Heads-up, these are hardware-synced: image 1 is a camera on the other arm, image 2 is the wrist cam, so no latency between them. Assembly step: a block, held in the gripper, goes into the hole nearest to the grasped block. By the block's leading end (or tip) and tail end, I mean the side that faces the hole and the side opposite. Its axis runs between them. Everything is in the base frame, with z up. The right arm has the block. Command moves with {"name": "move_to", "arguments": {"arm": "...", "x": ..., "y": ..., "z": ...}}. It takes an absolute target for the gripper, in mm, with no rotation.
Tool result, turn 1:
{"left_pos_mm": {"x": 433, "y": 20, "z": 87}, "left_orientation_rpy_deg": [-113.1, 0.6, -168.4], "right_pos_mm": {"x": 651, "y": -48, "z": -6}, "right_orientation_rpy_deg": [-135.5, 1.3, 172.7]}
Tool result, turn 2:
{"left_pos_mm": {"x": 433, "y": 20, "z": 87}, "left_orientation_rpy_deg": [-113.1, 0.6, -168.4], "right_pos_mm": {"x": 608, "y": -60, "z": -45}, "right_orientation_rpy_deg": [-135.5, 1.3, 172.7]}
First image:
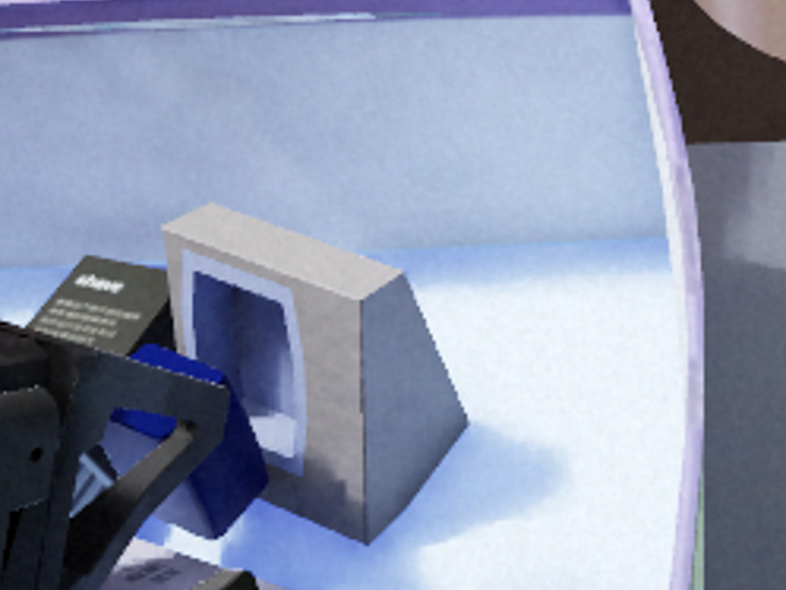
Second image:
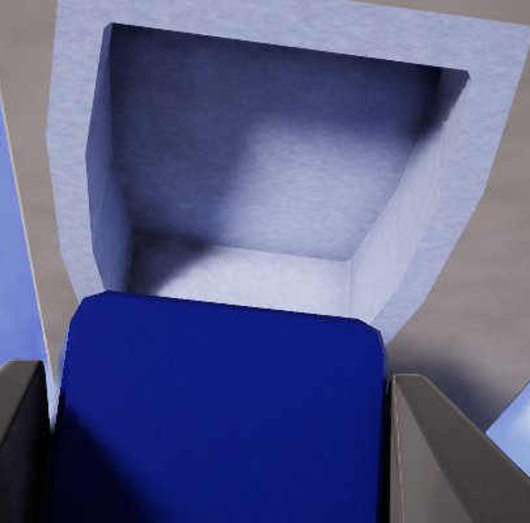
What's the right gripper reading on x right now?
608

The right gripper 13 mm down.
{"name": "move_to", "arguments": {"arm": "right", "x": 608, "y": -60, "z": -58}}
